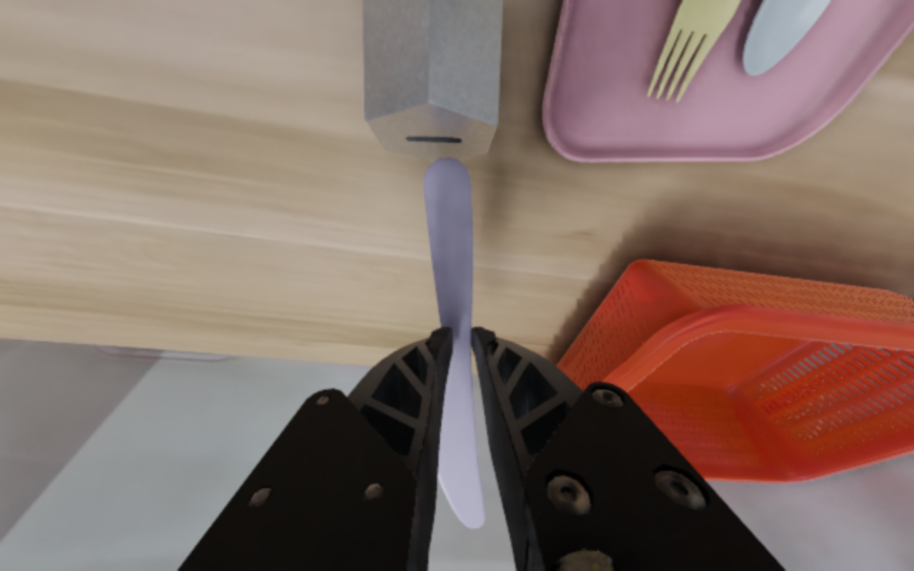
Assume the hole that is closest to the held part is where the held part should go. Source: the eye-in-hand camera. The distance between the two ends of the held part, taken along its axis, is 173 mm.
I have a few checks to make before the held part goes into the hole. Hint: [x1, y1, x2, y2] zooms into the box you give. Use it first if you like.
[300, 110, 580, 390]
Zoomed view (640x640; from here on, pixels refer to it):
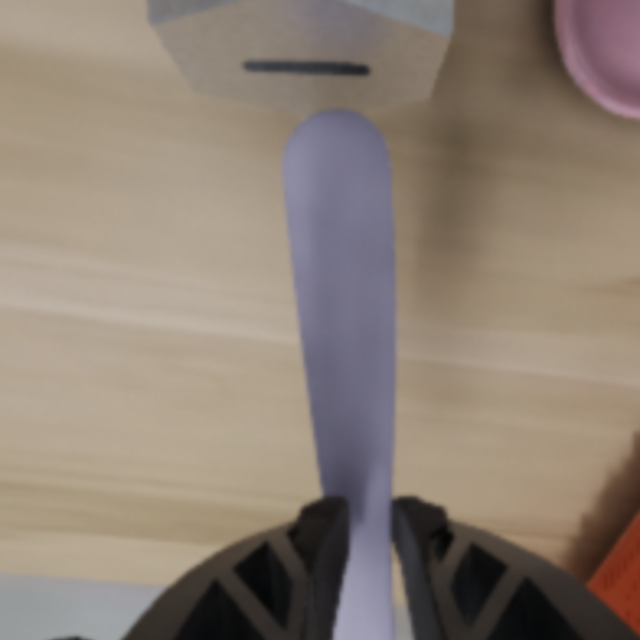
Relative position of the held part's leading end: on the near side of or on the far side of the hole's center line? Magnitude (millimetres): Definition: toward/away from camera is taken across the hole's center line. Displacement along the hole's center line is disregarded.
far side, 2 mm
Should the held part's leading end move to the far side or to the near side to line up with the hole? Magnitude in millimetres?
near side, 2 mm
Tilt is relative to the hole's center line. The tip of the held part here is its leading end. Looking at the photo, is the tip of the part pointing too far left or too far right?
It's pointing too far left.
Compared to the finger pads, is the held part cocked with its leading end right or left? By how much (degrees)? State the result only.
right, 0.1°
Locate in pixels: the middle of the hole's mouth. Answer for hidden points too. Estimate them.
(306, 67)
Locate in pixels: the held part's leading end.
(335, 110)
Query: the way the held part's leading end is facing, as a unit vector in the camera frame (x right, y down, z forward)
[-0.03, -0.99, -0.14]
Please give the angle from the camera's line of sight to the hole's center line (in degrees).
68.6°
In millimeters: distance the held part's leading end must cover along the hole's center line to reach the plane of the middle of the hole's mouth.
6 mm
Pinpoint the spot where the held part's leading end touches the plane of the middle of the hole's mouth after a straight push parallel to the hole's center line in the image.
(336, 73)
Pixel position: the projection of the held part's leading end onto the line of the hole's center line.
(306, 105)
